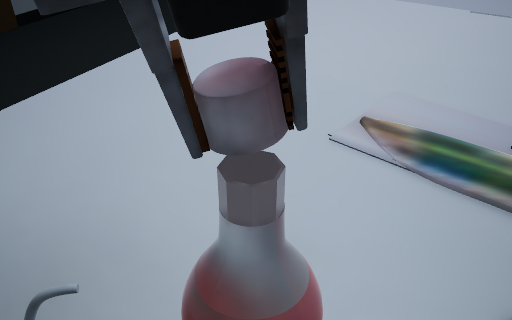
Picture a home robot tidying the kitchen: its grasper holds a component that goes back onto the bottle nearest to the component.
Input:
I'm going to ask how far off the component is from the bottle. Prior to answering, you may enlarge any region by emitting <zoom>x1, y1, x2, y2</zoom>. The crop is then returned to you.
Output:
<zoom>170, 40, 350, 220</zoom>
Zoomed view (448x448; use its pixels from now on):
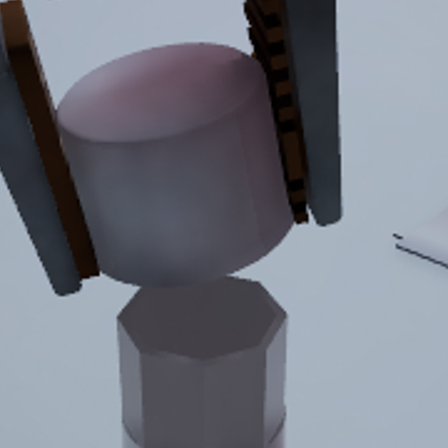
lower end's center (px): (190, 223)
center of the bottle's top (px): (202, 315)
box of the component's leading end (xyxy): [86, 168, 295, 287]
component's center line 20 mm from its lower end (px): (161, 103)
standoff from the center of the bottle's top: 8 mm
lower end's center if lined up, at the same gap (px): (202, 266)
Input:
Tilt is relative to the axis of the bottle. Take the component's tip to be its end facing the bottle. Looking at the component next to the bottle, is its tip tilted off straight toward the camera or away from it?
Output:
Its tip is tilted off away from the camera.
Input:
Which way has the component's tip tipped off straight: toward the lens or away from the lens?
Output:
Away from the lens, by 2°.
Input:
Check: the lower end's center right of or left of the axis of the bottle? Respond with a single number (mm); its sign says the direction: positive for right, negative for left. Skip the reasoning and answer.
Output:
-2
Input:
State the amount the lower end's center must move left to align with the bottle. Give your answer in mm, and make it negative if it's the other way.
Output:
-2
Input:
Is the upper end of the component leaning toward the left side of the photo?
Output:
Yes
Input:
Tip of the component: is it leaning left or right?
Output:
Right.
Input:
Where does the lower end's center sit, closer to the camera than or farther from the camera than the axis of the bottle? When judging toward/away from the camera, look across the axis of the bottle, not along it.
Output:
farther
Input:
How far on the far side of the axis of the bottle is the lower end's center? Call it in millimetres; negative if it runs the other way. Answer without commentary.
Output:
12
